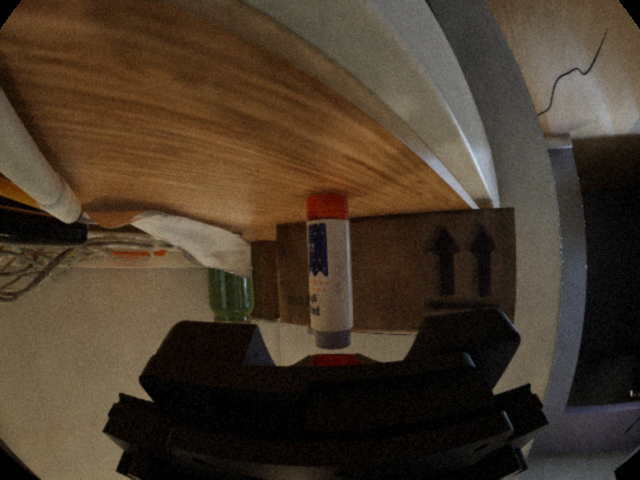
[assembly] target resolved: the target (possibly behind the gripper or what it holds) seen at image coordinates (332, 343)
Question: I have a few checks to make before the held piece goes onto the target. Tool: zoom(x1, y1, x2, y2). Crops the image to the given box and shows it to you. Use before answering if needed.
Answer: zoom(280, 310, 380, 410)
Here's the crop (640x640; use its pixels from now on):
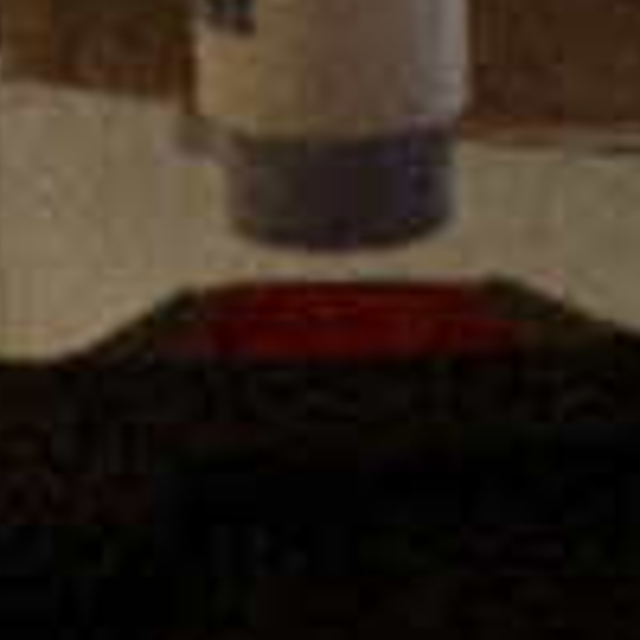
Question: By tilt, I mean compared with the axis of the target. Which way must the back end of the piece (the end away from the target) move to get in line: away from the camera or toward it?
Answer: Away from the camera
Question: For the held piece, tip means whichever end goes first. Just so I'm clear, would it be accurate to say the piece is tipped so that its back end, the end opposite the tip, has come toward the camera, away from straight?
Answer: Yes
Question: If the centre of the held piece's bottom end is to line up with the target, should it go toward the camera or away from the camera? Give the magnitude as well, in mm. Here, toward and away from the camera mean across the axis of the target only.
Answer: toward, 0.1 mm
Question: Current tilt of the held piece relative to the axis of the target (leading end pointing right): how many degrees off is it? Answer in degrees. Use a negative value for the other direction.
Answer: 0
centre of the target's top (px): (337, 215)
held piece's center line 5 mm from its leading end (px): (344, 334)
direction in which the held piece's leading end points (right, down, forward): [0.00, -0.92, 0.39]
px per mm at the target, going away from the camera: 3.3
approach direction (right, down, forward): [-0.02, -1.00, 0.06]
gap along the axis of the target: 7.3 mm
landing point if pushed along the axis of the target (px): (342, 215)
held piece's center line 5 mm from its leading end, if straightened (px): (344, 330)
